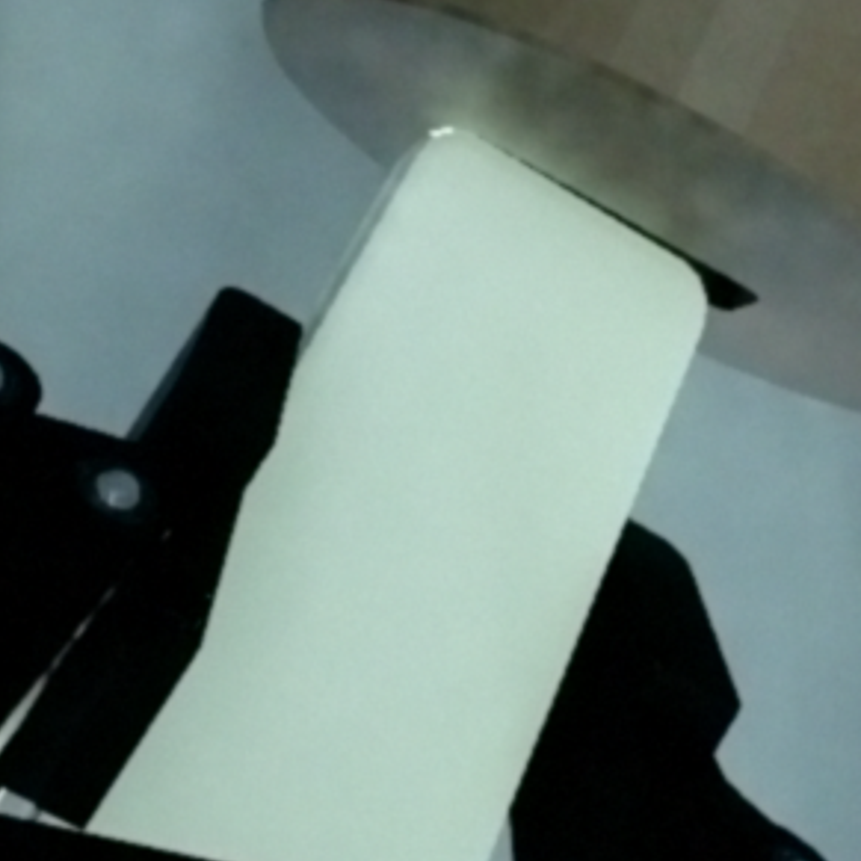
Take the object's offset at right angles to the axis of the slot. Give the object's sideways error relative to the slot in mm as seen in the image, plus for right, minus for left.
-3.7 mm
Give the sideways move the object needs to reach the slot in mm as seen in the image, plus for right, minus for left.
+3.7 mm
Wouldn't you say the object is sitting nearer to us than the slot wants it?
Yes
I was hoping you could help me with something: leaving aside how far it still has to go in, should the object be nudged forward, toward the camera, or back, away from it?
back
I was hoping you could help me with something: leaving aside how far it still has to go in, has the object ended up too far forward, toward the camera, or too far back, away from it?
forward
